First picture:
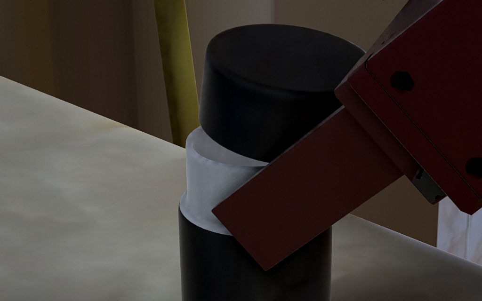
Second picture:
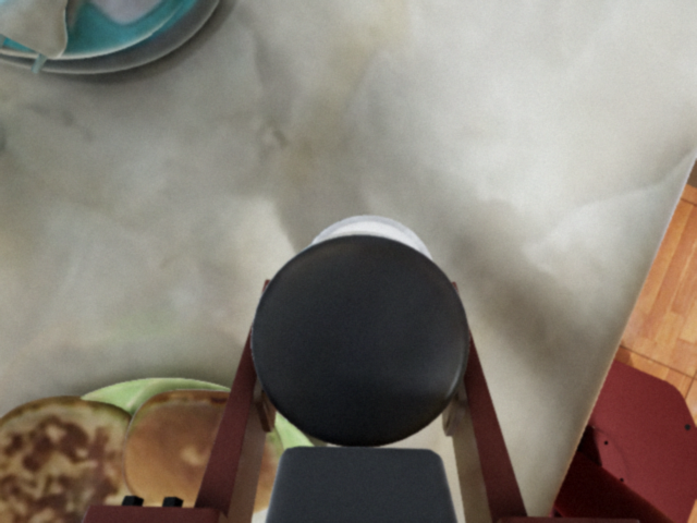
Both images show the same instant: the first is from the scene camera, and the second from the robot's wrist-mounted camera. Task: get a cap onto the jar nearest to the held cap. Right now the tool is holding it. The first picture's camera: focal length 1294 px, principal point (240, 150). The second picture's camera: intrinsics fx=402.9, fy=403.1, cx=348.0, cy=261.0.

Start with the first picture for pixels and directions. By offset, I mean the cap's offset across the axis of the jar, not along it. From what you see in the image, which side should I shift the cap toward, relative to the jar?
The left
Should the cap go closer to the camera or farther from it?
Farther
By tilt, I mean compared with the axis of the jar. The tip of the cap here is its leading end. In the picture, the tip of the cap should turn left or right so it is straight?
right
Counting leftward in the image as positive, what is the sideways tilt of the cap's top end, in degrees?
-8°
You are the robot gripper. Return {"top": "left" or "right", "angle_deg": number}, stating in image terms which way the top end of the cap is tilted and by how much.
{"top": "right", "angle_deg": 8}
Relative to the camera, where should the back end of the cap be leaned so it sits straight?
Away from the camera
